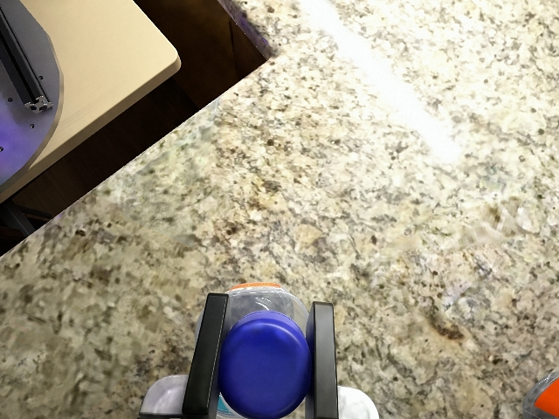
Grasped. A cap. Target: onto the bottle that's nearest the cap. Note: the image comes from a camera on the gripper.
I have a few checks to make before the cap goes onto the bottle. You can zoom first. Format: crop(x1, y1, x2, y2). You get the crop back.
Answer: crop(130, 169, 380, 419)
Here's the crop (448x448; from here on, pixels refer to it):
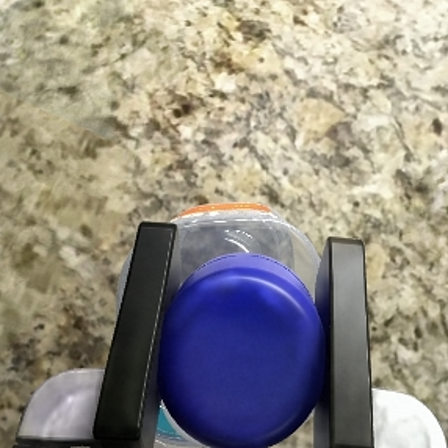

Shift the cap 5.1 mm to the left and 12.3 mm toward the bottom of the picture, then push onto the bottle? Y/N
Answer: Yes. It's already straight, so go ahead.

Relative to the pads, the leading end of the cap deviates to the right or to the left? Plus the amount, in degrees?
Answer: 0°

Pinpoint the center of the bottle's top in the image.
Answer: [218, 384]

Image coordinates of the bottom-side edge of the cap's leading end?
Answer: [242, 413]

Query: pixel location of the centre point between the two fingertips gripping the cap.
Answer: [249, 250]

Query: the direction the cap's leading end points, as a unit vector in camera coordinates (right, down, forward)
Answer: [-0.02, 0.17, 0.99]

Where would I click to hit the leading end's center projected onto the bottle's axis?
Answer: [217, 395]

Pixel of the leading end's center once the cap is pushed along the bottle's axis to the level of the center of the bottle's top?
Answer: [242, 323]

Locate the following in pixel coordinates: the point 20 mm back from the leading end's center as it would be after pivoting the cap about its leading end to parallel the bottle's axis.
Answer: [244, 359]
